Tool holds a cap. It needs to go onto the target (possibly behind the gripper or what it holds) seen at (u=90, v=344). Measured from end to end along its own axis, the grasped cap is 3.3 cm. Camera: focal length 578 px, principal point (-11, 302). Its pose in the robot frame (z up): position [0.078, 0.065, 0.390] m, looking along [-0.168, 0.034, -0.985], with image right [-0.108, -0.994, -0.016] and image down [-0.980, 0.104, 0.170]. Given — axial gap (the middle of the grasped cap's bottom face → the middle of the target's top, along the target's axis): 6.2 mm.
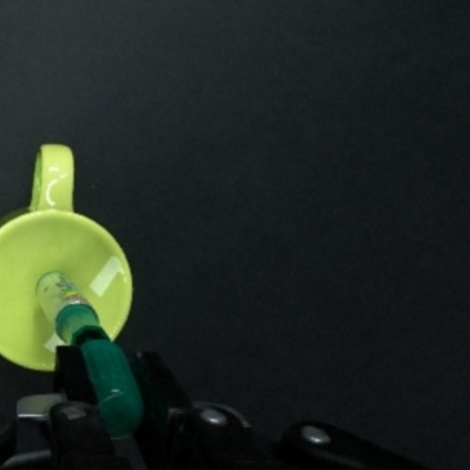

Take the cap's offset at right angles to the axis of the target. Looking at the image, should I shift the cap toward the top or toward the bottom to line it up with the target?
Shift it toward the top of the image.

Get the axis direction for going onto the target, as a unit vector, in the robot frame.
[0.00, 0.00, -1.00]

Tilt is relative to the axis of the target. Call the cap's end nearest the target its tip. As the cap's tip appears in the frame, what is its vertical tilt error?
Tip tilted up

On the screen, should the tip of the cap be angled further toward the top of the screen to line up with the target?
No

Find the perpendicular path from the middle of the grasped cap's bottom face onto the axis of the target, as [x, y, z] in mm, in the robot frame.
[5.1, 0.9, 0.0]

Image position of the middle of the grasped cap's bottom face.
(97, 365)

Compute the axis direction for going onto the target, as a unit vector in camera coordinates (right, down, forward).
[0.02, -0.17, 0.99]

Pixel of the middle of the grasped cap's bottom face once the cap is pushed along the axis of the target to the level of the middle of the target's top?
(94, 360)

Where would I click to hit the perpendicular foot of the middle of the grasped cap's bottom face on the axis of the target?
(93, 349)
